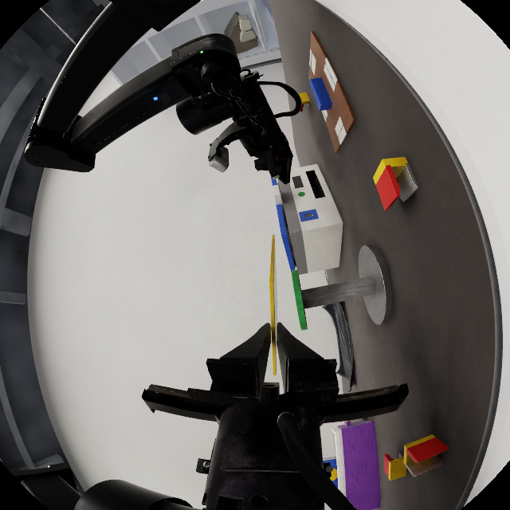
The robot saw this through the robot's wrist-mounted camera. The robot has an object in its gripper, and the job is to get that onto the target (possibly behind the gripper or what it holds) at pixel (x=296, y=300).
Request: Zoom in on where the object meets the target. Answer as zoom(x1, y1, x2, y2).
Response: zoom(180, 180, 410, 410)
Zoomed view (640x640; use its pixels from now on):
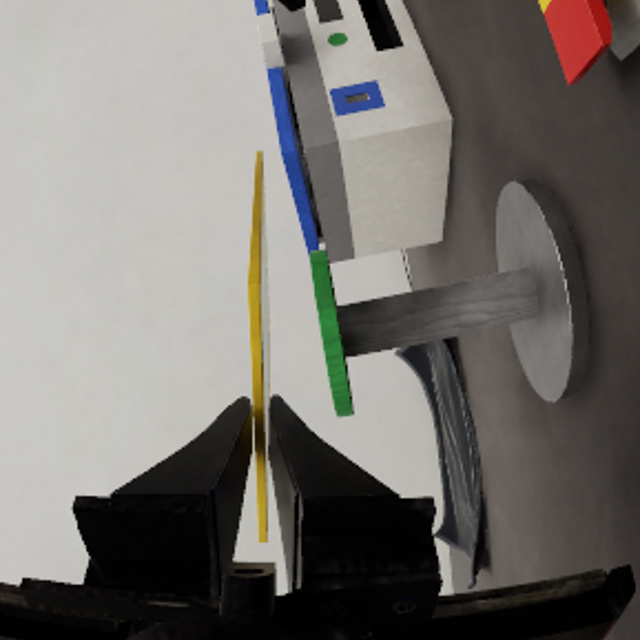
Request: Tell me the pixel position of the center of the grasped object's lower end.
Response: (266, 322)
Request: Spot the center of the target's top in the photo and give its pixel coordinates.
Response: (324, 334)
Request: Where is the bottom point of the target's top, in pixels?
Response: (338, 417)
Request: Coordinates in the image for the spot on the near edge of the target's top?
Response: (321, 336)
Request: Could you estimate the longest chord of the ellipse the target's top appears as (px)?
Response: 167
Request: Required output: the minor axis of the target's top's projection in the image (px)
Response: 7
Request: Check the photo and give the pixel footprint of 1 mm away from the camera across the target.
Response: 0.1
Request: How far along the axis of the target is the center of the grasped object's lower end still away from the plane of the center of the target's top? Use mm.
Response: 21 mm
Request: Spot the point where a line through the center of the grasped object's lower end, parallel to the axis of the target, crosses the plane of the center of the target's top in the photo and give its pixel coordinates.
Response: (319, 312)
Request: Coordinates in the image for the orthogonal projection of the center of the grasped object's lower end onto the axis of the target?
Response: (275, 343)
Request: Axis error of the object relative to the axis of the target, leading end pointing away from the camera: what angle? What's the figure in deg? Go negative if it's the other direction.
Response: +6
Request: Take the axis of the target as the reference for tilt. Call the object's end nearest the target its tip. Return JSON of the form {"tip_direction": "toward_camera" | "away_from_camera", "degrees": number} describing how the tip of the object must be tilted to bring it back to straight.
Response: {"tip_direction": "toward_camera", "degrees": 6}
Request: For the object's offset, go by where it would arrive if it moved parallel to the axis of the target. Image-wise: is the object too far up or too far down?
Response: Too far up
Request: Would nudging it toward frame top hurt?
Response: Yes
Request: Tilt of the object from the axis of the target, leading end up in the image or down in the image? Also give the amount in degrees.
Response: 8 deg down
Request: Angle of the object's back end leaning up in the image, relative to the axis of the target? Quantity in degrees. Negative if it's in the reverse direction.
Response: +8
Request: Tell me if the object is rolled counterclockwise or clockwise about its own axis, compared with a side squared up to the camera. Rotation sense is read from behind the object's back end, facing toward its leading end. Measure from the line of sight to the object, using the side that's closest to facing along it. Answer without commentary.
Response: Clockwise
